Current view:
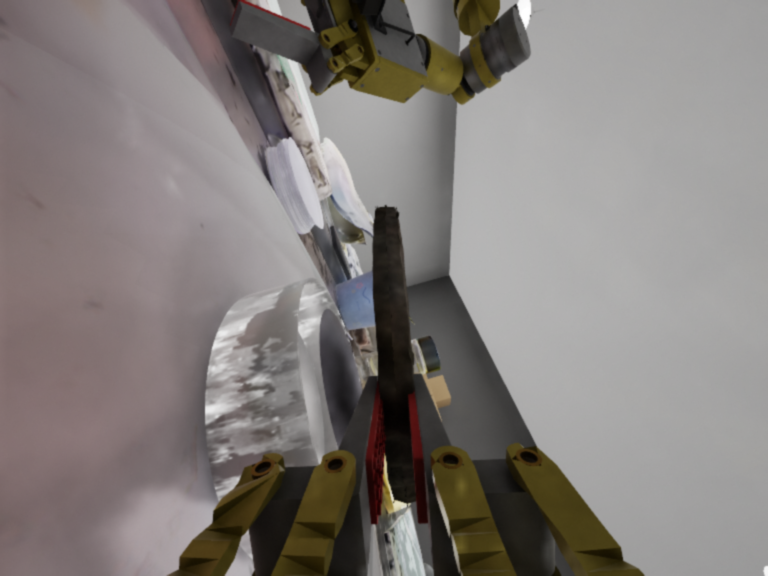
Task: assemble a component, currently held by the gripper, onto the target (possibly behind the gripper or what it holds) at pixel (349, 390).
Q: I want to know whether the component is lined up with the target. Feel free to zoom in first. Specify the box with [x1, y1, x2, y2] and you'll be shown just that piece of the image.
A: [180, 106, 650, 576]
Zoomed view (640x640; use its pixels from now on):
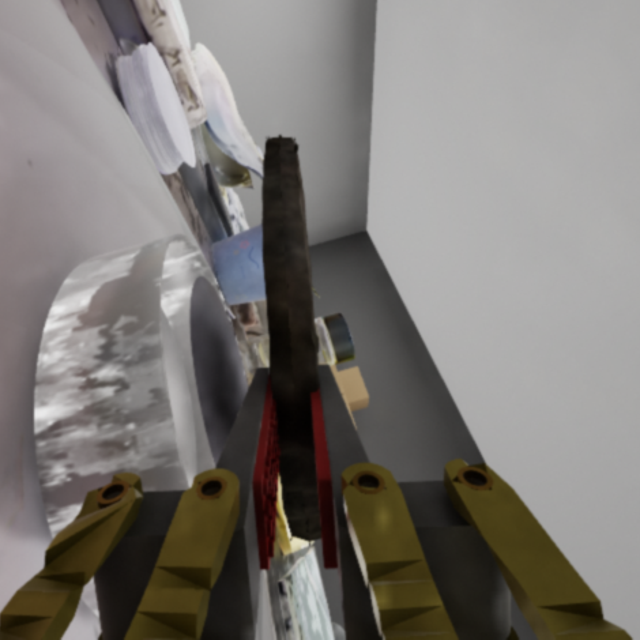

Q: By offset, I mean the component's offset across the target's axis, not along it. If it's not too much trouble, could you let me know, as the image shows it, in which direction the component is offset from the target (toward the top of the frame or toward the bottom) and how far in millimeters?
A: Toward the top of the frame, 25.6 mm

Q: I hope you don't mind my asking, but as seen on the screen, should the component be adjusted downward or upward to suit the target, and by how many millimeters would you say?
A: Downward, 25.6 mm

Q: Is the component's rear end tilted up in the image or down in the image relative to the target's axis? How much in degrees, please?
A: down, 11.8°

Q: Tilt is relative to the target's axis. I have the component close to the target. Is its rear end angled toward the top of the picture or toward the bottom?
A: Bottom

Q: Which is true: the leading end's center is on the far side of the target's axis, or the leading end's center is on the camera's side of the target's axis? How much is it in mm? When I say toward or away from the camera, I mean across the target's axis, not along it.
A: Hard to tell from this view: somewhere between 16.0 mm to the camera's side and 0.0 mm. A closer look or another angle would help.

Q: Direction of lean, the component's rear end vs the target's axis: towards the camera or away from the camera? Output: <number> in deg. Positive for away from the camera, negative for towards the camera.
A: -0.7
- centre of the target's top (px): [230, 386]
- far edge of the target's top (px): [246, 376]
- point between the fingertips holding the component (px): [295, 400]
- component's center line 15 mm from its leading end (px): [305, 324]
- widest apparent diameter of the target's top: 255 px
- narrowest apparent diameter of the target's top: 51 px
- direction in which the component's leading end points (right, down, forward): [-1.00, 0.08, 0.05]
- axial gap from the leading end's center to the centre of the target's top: 37.5 mm
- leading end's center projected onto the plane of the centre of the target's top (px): [218, 343]
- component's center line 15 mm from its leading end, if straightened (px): [304, 319]
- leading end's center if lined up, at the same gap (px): [291, 369]
